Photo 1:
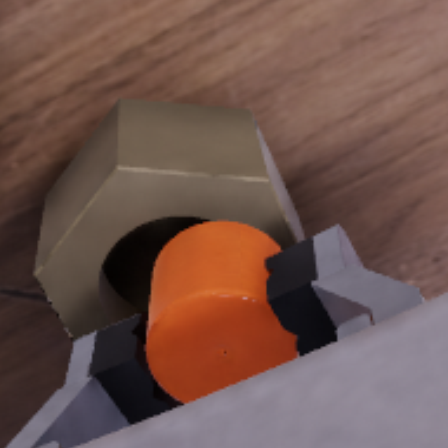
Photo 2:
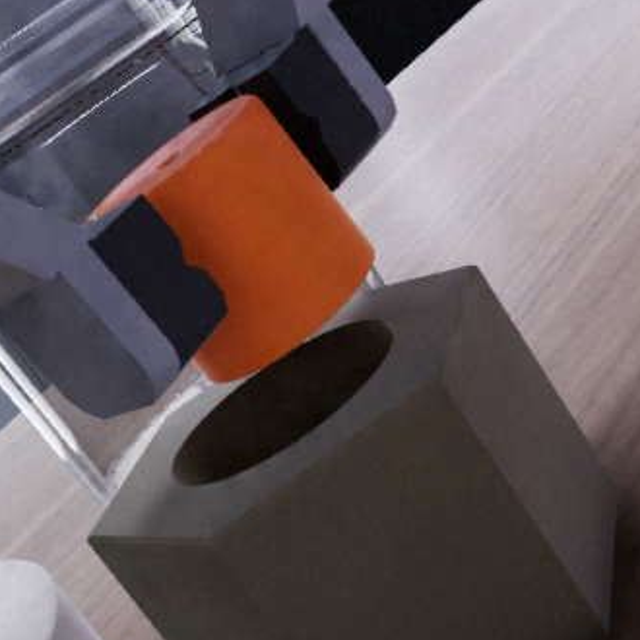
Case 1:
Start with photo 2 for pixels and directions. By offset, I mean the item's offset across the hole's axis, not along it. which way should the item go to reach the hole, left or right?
left
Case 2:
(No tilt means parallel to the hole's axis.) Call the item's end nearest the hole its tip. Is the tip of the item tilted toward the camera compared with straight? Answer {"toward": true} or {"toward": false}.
{"toward": false}
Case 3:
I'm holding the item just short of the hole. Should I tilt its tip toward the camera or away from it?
Toward the camera.
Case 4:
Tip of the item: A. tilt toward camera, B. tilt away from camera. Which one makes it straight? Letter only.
A
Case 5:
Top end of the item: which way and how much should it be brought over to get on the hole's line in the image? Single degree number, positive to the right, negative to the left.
4°
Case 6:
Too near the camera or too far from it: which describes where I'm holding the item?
Too far from it.
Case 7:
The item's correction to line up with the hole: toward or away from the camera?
Toward
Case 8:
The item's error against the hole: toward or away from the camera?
Away
